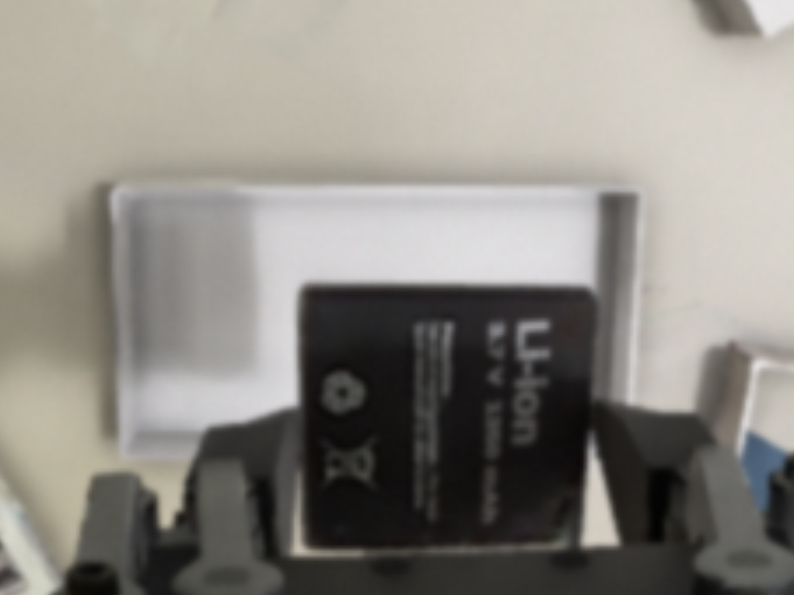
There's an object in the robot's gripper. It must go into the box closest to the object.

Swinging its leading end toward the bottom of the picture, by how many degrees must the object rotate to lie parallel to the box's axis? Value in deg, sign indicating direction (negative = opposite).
6
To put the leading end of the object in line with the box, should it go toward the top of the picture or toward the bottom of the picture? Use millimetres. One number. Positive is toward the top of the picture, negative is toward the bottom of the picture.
-17.6
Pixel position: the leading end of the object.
(444, 415)
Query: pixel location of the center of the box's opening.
(378, 325)
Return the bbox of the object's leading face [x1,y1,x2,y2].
[299, 280, 595, 537]
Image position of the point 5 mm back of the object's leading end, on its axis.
(445, 426)
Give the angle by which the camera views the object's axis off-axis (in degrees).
23°
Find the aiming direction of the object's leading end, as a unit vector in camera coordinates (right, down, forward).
[-0.01, -0.30, 0.95]
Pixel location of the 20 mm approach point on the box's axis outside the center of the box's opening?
(381, 341)
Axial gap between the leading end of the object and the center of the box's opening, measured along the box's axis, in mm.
Unclear from nearly end-on: about 134 to 174 mm. A side view would settle it.
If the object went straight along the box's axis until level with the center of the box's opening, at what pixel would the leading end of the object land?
(398, 268)
